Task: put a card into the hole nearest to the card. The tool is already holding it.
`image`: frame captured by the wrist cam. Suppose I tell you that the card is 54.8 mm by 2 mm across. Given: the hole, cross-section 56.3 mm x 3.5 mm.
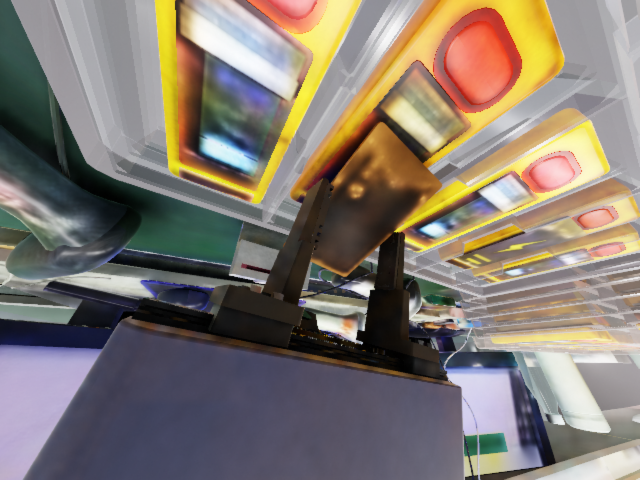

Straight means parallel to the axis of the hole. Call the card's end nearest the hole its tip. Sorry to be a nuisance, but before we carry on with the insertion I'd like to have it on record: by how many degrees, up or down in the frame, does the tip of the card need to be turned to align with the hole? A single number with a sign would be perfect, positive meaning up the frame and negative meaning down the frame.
+30°

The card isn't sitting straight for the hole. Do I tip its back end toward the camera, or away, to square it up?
Toward

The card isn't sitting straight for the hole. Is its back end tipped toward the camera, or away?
Away

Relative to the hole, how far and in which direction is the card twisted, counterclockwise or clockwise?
It's twisted 7° clockwise.
